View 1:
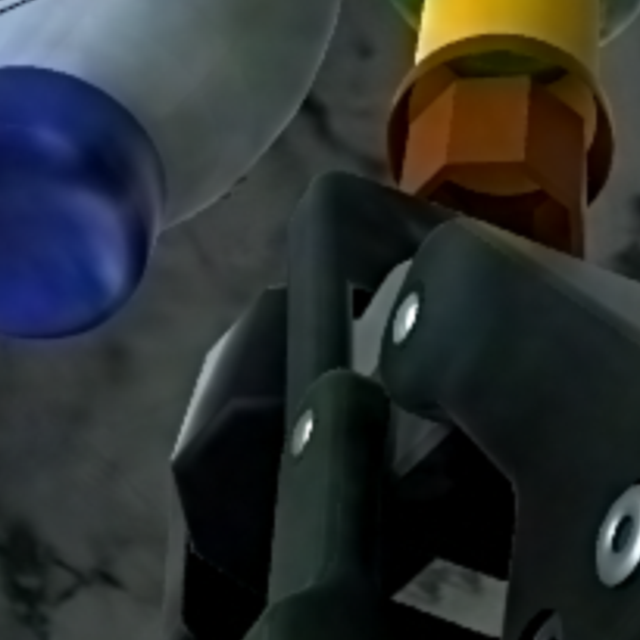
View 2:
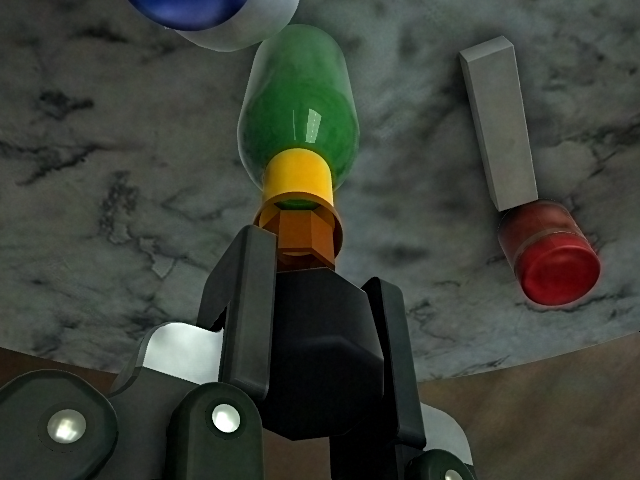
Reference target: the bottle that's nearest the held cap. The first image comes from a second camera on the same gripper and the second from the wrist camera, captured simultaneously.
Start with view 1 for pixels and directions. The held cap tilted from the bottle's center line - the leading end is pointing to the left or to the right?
right
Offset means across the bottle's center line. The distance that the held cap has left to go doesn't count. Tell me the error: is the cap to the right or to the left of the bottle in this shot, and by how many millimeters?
To the left, 13.7 millimeters
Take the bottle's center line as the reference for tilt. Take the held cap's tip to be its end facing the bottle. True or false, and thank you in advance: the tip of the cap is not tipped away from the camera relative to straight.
False
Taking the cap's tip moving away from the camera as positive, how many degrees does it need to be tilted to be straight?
-3.7°
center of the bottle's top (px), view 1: [490, 238]
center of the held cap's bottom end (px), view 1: [340, 379]
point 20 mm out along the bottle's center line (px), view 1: [480, 348]
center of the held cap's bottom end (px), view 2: [305, 314]
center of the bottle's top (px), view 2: [296, 279]
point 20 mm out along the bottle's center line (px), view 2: [295, 333]
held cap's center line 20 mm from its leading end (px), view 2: [313, 390]
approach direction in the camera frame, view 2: [-0.02, -0.57, 0.82]
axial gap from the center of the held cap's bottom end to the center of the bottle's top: 28.2 mm
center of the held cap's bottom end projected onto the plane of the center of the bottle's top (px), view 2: [305, 237]
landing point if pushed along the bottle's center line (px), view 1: [368, 222]
